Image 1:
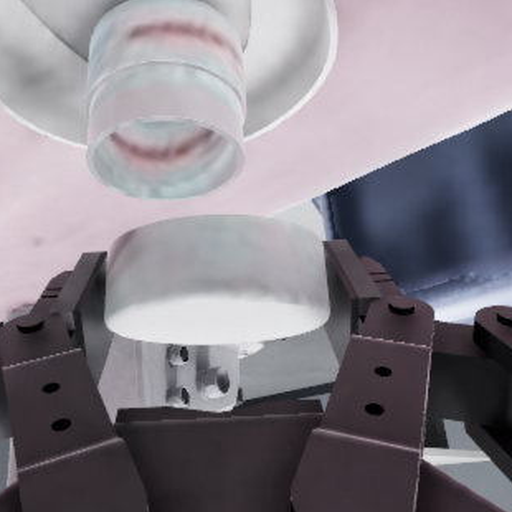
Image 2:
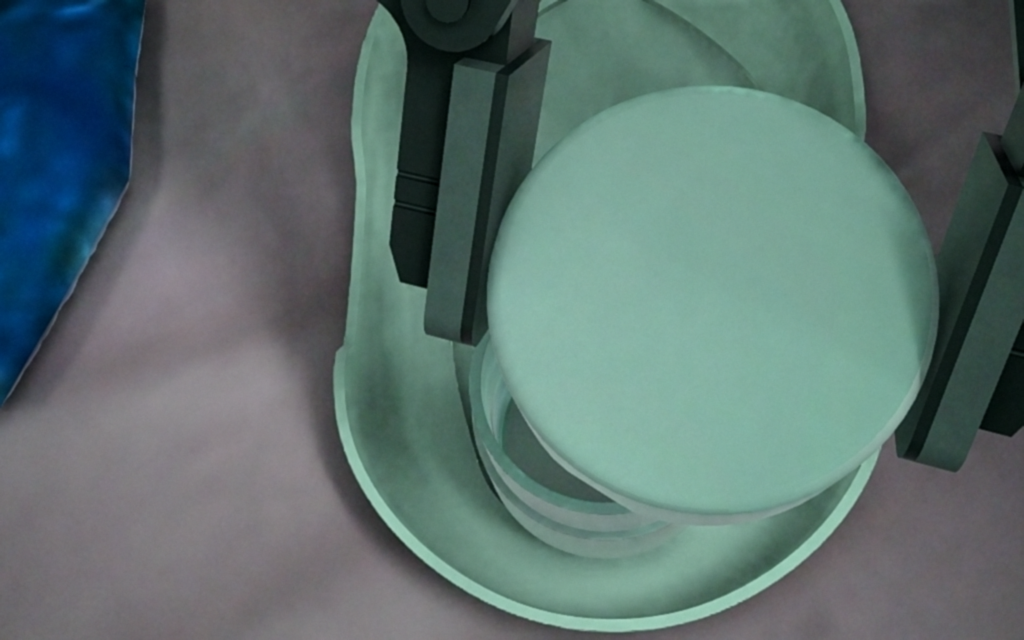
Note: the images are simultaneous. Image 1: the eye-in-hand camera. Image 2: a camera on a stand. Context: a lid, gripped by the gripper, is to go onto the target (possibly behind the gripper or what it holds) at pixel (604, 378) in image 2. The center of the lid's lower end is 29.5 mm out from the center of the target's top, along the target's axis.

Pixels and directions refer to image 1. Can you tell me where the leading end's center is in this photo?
[215, 253]

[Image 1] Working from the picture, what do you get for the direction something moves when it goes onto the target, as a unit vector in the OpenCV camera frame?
[-0.04, -0.89, 0.46]

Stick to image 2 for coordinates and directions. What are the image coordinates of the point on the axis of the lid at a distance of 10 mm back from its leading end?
[704, 305]

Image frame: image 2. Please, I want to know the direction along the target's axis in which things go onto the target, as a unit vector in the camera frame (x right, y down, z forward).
[0.08, 0.33, 0.94]

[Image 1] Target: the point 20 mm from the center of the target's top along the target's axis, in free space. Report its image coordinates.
[166, 227]

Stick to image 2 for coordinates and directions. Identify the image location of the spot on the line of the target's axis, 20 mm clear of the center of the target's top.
[604, 340]

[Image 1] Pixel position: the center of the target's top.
[166, 164]

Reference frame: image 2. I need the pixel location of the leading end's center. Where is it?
[700, 324]

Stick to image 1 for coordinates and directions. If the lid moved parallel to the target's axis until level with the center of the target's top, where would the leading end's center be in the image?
[211, 157]

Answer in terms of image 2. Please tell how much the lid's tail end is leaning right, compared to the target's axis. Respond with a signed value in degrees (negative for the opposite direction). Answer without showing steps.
-1

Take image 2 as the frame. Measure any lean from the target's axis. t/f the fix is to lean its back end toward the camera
false

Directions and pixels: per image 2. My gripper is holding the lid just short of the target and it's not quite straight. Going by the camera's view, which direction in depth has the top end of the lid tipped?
Toward the camera

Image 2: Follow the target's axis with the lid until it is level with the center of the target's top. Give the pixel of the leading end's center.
[685, 383]

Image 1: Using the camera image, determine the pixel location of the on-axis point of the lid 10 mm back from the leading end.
[216, 290]
